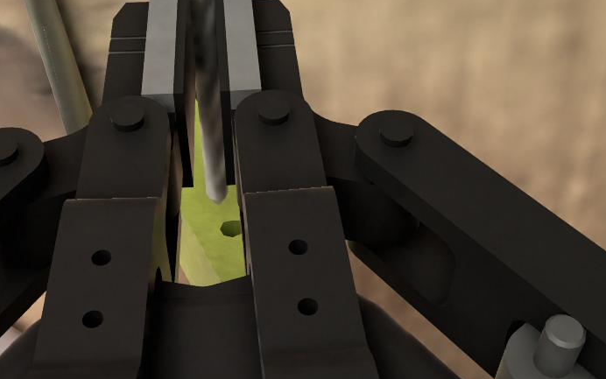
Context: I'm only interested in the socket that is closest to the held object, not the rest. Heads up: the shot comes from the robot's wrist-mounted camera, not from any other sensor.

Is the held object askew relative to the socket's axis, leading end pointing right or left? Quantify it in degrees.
left, 5°
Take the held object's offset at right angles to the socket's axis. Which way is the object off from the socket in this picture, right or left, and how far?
Left, 2 mm
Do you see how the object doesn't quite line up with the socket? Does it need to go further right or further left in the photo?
It needs to go further right.
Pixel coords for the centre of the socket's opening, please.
(232, 227)
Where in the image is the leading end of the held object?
(218, 201)
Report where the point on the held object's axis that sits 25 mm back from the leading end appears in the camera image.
(211, 121)
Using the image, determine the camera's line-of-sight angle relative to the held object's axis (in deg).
44°
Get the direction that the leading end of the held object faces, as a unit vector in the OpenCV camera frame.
[-0.01, 0.72, 0.70]
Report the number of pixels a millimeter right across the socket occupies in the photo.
4.1
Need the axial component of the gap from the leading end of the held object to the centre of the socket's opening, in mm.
10 mm
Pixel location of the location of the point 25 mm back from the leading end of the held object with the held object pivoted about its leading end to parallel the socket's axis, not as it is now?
(201, 122)
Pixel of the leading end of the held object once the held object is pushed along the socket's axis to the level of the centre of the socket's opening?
(223, 228)
